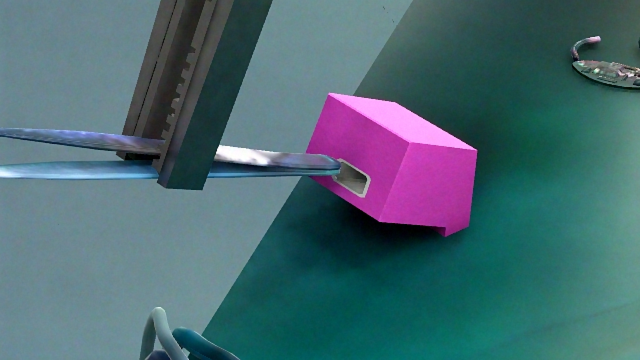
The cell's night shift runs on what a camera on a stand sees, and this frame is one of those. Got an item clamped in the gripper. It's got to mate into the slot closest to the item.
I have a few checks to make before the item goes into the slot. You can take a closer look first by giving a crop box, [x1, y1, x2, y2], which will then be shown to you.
[220, 100, 390, 270]
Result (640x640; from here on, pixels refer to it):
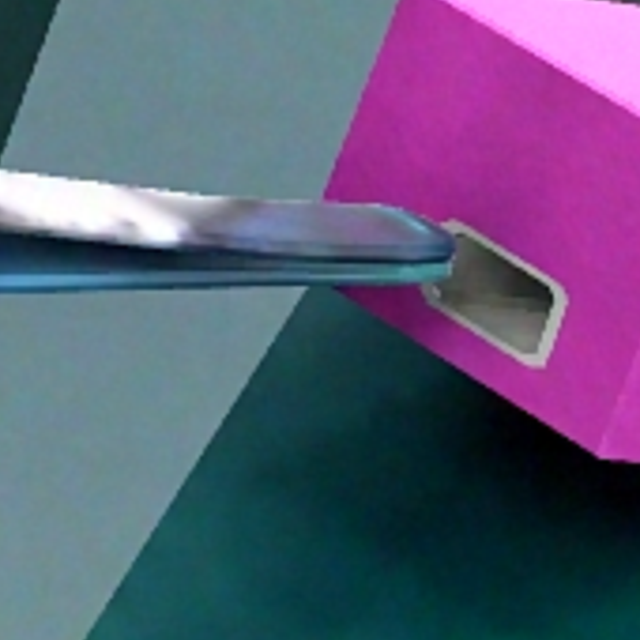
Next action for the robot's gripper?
Swing the item's rear end 3 degrees toward the top of the picture and 2 degrees to the near side, pivoting on its leading end. Roll it 3 degrees clockwise, as seen from its rear end. Move the item 3.1 mm toward the bottom of the picture and 3.0 mm to the near side. Then slide it straight in.
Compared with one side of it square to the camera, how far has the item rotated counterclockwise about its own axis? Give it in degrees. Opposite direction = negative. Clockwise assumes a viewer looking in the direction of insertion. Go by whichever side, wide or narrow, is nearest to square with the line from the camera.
-21
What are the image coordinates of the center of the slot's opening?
[493, 293]
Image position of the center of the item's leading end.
[430, 243]
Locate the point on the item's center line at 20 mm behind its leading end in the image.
[233, 236]
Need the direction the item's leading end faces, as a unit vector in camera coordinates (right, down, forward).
[0.69, 0.02, 0.72]
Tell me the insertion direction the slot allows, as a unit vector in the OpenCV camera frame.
[0.66, 0.07, 0.75]
